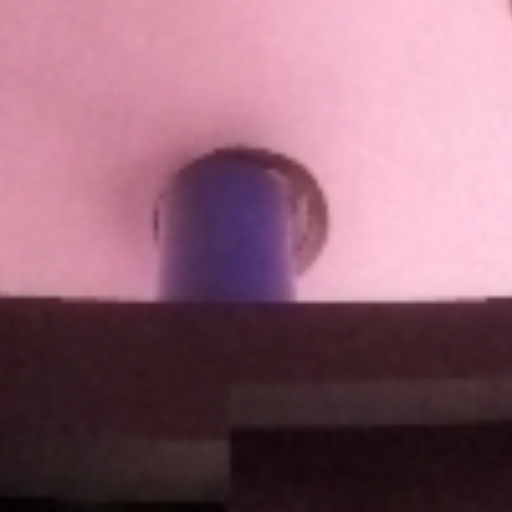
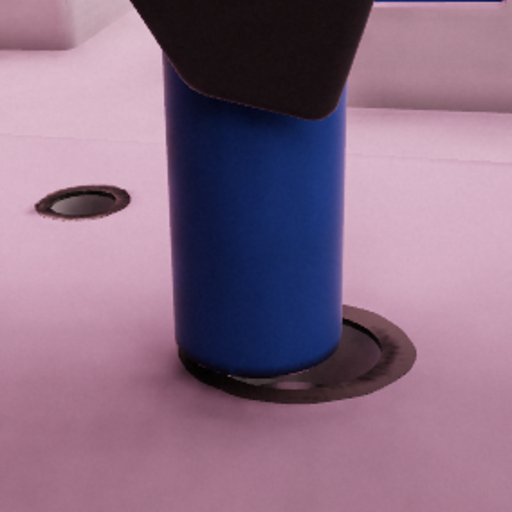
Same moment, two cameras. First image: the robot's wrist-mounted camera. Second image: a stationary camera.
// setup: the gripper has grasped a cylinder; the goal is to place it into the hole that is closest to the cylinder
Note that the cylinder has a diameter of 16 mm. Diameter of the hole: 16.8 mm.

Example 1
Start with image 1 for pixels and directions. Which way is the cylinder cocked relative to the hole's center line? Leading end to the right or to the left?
right
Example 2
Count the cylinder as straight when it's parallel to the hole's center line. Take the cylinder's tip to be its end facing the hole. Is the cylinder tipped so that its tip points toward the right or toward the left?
Its tip points toward the right.
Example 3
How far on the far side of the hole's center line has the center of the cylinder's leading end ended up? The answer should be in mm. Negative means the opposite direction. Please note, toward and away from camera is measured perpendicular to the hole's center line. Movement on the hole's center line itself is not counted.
-3
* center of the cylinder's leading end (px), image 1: [224, 211]
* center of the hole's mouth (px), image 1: [242, 223]
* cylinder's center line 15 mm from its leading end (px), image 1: [224, 272]
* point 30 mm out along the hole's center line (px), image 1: [265, 347]
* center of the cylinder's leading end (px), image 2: [256, 337]
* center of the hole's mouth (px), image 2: [291, 348]
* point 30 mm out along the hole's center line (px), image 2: [286, 65]
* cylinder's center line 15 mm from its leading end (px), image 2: [255, 205]
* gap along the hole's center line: 2 mm
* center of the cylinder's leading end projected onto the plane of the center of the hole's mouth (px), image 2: [257, 357]
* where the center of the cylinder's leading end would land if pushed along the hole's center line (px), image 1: [222, 203]
